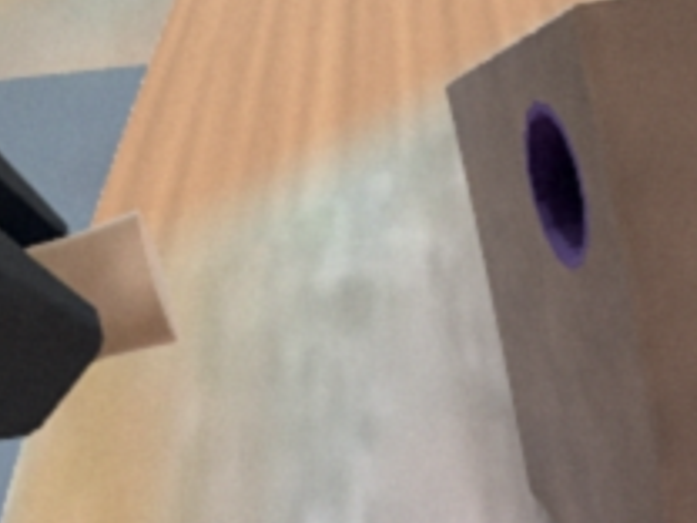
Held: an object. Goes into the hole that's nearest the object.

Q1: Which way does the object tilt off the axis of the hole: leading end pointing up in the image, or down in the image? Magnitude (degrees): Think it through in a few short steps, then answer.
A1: Leading end at (159, 276)
10 mm back along its center line: (51, 308)
If it were straight, that would be at (51, 298)
The difference has a component of 9.9 px down in the image
At about 11.46 px/mm, that's 9.9 / 11.46 = 0.9 mm
Its tail end leans asin(0.9 / 10) = 5° that way, so its leading end points up in the image
=> up, 5°
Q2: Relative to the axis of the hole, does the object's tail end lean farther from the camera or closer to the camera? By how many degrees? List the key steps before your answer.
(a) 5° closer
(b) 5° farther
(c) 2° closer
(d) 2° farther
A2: Leading end at (159, 276)
10 mm back along its center line: (51, 308)
If it were straight, that would be at (51, 298)
The difference has a component of 2.6 px closer to the camera
At about 3.36 px/mm, that's 2.6 / 3.36 = 0.8 mm
Its tail end leans asin(0.8 / 10) = 5° that way, so its leading end points farther from the camera
=> a
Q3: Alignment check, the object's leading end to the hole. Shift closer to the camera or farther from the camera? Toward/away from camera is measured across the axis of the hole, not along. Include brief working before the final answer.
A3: Leading end at (159, 276), hole at (554, 186)
Gap along the axis ≈ 37.5 mm
Pushed straight in, it lands at (573, 181)
Its miss has a component of 19.5 px closer to the camera
Scale that way ≈ 3.38 px/mm
Offset = 19.5 / 3.38 = 5.8 mm
=> farther
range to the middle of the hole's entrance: 8.1 cm
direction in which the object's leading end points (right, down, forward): [0.94, -0.29, 0.17]
